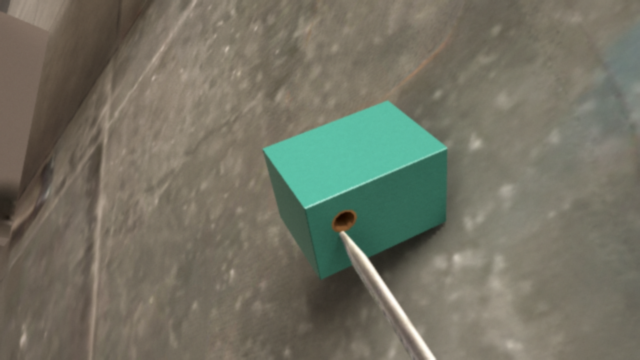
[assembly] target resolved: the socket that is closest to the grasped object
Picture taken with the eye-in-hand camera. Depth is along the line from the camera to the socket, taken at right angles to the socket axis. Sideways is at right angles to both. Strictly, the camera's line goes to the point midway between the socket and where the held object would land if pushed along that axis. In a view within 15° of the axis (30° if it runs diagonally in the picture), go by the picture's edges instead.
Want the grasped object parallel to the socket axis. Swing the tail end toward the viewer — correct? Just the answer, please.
no
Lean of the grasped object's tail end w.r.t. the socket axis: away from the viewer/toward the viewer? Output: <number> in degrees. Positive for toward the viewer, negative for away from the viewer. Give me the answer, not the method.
3
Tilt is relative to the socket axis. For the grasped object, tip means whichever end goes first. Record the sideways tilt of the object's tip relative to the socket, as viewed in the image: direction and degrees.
Right, 3°
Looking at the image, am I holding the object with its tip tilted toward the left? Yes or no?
No
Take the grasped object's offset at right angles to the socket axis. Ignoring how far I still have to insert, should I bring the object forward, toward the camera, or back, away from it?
I should bring it forward.
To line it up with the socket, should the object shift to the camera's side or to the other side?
the camera's side
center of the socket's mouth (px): [344, 221]
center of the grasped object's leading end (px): [341, 233]
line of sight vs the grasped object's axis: 45°
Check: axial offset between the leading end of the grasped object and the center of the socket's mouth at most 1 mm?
yes
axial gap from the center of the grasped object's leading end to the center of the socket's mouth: 1 mm
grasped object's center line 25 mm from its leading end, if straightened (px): [380, 284]
